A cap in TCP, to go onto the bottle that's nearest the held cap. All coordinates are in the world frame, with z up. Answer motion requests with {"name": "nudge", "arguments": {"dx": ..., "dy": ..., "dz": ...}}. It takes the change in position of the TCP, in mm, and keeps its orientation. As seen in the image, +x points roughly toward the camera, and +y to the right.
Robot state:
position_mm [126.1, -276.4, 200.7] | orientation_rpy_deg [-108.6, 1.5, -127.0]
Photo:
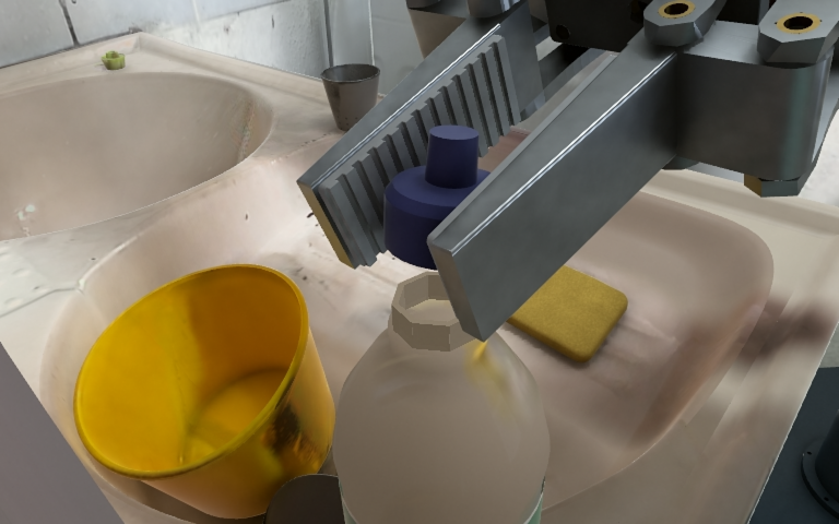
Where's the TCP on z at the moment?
200.7
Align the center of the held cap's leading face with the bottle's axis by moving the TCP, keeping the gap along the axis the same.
{"name": "nudge", "arguments": {"dx": -1.2, "dy": -2.4, "dz": 0.0}}
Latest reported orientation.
[-108.6, 1.5, -127.0]
